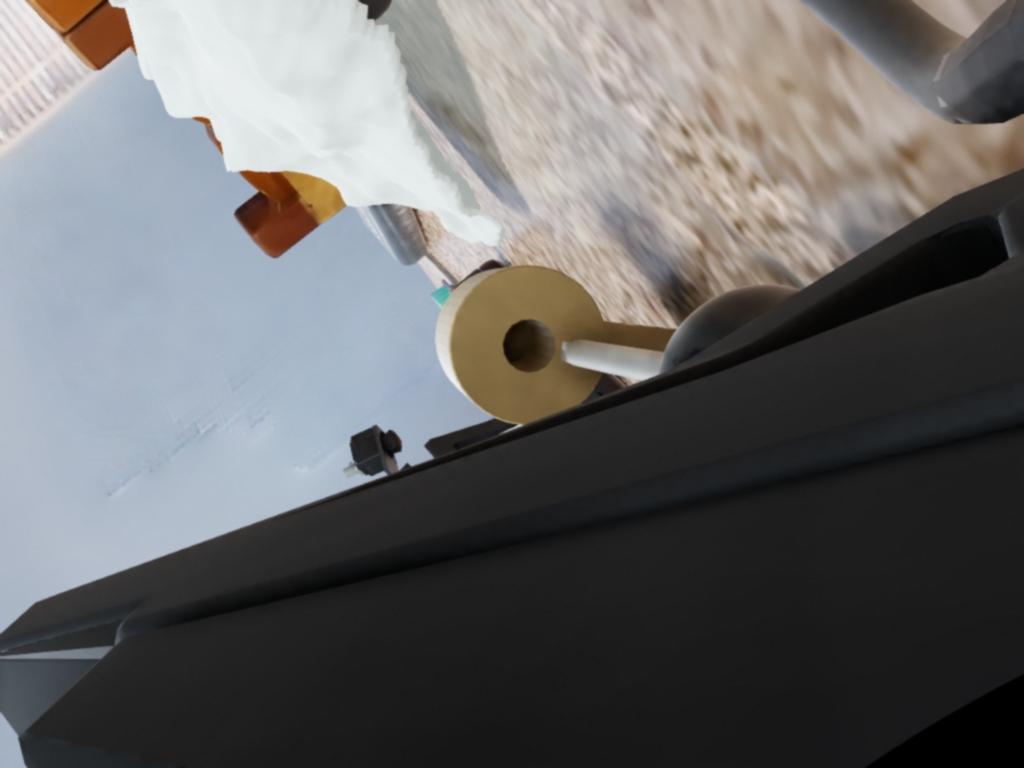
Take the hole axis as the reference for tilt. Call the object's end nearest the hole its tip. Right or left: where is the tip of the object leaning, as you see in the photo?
left

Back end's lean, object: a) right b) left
a

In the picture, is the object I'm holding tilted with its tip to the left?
Yes

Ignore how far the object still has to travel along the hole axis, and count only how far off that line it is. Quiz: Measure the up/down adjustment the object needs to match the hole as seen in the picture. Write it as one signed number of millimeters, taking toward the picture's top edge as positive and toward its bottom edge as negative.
+1 mm

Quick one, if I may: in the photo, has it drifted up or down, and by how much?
Down, 1 mm

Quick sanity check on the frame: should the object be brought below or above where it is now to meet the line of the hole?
Above

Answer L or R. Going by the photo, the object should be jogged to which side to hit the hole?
L

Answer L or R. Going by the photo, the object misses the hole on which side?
R

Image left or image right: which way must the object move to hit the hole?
Image left
